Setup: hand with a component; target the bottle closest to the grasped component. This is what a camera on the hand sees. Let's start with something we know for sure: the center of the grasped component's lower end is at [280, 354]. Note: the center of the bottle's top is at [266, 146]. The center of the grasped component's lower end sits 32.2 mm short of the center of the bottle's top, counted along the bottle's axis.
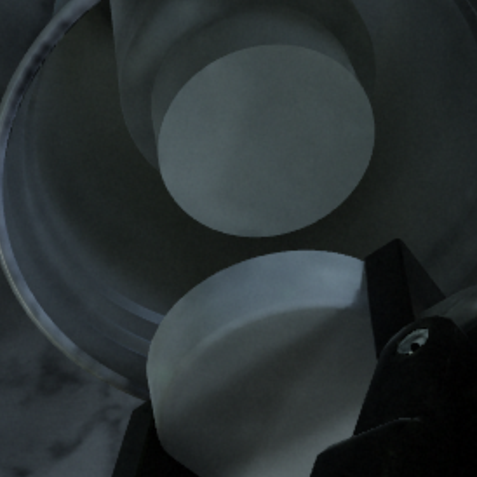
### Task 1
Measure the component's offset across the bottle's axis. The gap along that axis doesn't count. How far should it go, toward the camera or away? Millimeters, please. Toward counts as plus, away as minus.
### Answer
+21 mm
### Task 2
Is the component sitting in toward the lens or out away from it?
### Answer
out
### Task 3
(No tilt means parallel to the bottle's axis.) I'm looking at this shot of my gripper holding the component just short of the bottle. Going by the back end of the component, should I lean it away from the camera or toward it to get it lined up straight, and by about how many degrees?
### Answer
Toward the camera, 4°
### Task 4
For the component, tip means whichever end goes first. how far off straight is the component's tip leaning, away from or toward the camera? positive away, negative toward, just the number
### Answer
-4°
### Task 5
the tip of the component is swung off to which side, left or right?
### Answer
left
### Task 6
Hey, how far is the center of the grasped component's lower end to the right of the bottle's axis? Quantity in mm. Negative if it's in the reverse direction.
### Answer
-8
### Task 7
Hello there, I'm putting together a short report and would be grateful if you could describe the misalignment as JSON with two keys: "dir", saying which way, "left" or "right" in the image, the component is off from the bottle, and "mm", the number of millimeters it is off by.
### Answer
{"dir": "left", "mm": 8}
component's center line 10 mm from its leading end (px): [293, 396]
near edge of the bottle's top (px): [240, 49]
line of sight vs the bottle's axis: 32 degrees
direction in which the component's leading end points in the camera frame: [-0.15, -0.63, 0.76]
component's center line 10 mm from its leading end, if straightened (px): [290, 393]
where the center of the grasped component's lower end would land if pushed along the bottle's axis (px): [253, 247]
